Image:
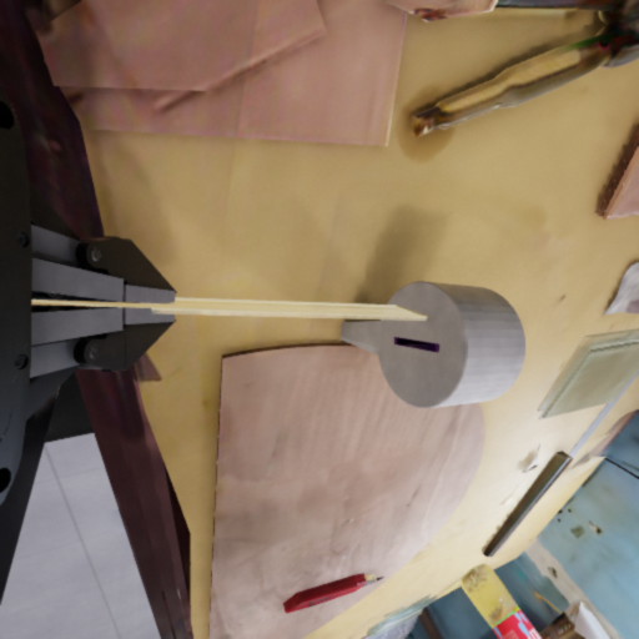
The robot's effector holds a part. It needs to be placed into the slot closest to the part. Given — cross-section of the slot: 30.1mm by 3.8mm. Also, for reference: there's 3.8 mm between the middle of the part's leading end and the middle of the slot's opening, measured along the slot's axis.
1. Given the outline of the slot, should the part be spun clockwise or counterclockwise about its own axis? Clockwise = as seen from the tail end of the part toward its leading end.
counterclockwise
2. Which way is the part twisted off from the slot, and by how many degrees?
Clockwise, 10°
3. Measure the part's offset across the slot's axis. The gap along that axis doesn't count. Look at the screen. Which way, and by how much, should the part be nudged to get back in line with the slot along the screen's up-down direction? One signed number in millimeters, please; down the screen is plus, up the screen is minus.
+17 mm
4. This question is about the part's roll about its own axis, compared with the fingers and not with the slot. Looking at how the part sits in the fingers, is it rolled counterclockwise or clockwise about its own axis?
clockwise
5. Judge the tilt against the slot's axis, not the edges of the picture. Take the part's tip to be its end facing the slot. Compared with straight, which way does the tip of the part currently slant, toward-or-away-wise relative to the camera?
Toward the camera
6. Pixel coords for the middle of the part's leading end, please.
[413, 312]
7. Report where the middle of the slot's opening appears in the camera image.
[414, 344]
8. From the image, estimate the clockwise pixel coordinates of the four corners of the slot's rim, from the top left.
[396, 337], [435, 344], [435, 351], [396, 344]
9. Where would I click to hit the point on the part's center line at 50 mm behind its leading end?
[323, 309]
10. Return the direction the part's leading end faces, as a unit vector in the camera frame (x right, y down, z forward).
[0.96, 0.02, 0.28]
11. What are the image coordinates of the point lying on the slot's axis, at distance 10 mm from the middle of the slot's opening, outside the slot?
[400, 344]
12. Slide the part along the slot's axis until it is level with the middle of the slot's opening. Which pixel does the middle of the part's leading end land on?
[418, 312]
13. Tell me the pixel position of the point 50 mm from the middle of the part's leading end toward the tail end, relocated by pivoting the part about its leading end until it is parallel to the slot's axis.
[331, 308]
